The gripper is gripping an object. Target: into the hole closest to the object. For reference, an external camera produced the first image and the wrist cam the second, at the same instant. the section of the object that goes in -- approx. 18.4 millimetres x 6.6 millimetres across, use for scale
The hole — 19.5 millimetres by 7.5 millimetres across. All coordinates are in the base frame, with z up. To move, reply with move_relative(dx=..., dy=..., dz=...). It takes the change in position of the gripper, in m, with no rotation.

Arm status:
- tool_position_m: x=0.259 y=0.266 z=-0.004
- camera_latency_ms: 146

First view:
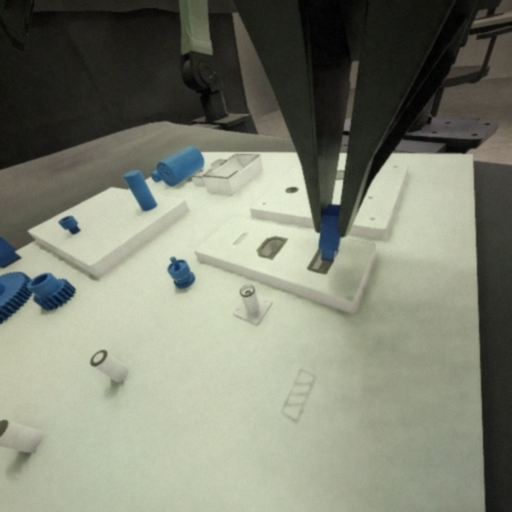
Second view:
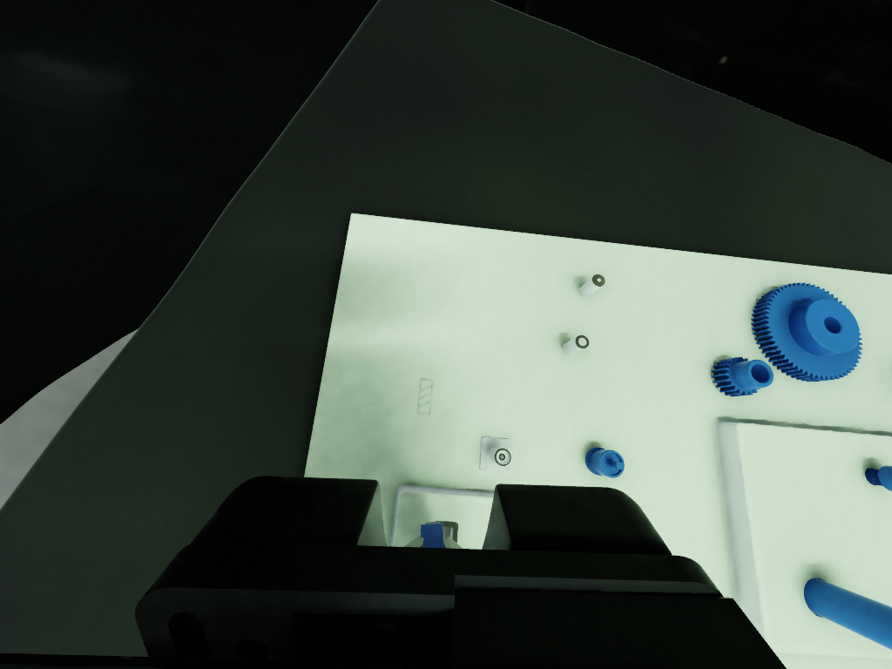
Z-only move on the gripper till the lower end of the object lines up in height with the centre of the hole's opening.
move_relative(dx=0.000, dy=0.000, dz=-0.014)
